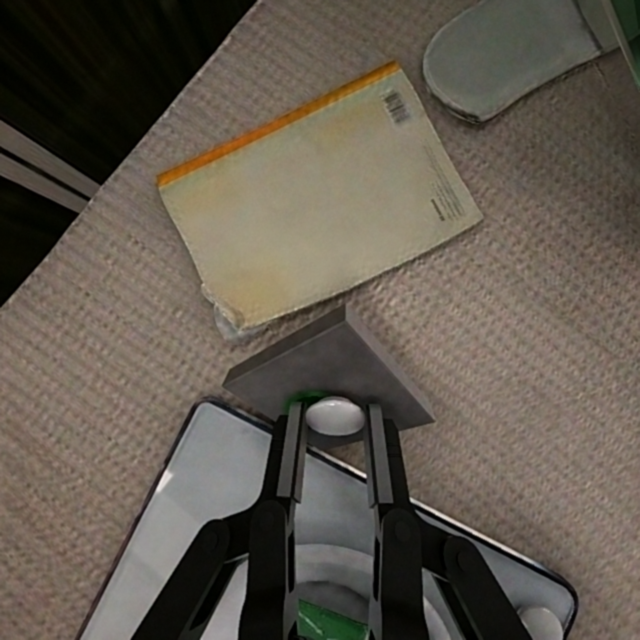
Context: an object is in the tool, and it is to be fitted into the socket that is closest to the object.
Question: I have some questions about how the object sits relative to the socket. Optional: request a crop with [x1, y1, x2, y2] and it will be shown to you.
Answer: [230, 330, 390, 490]
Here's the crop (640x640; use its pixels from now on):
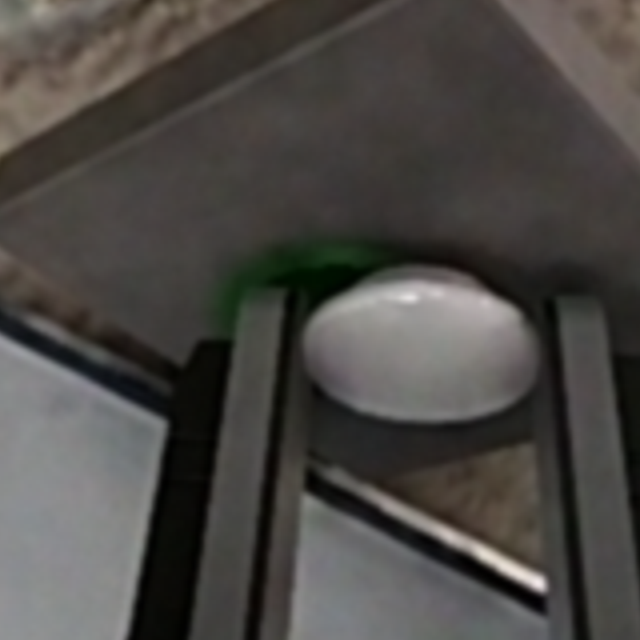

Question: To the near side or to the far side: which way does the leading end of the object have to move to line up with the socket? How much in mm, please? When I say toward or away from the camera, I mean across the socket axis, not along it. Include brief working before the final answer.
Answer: Leading end at (421, 309), socket at (354, 330)
Gap along the axis ≈ 2.9 mm
Pushed straight in, it lands at (422, 289)
Its miss has a component of 47.6 px to the near side
Scale that way ≈ 4.13 px/mm
Offset = 47.6 / 4.13 = 11.5 mm
Final answer: 11.5 mm to the far side
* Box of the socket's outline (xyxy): [244, 265, 467, 387]
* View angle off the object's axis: 59°
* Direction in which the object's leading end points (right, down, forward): [0.06, -0.63, 0.78]
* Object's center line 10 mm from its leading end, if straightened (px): (417, 386)
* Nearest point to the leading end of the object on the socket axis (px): (352, 350)
